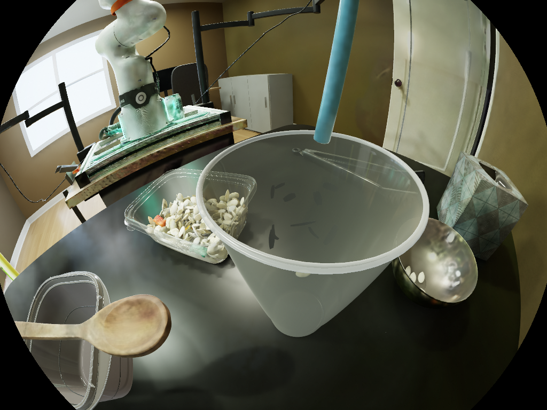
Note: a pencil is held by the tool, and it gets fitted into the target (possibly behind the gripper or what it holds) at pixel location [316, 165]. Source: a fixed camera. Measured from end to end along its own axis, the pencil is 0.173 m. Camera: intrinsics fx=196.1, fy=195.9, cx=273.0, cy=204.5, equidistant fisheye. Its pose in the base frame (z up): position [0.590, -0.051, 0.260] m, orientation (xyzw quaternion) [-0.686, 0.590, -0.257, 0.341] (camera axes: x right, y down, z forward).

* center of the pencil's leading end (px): [321, 141]
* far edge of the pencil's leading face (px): [321, 138]
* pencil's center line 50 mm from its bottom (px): [346, 20]
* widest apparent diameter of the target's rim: 224 px
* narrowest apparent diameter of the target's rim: 128 px
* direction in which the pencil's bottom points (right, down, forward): [-0.12, 0.75, 0.65]
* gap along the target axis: 9.7 mm
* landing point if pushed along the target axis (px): [319, 162]
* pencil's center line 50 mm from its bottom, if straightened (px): [322, 16]

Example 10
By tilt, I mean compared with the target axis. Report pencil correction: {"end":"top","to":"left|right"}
{"end":"top","to":"left"}

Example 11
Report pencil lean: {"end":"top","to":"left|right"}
{"end":"top","to":"right"}

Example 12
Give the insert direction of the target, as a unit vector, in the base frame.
[0.00, 0.00, -1.00]

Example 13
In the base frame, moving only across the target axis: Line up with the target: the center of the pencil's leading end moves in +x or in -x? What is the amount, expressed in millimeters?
-x, 3.5 mm

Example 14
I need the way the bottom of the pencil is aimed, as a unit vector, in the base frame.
[-0.01, 0.17, -0.99]

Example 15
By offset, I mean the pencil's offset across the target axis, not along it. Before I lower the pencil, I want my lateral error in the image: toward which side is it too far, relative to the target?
The right.

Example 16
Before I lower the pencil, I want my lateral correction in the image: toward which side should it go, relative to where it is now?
The left.

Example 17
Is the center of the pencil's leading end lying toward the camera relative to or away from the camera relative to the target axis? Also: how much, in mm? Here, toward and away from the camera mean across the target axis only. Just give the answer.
away, 3.6 mm

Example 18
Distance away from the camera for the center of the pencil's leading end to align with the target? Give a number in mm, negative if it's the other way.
-3.6
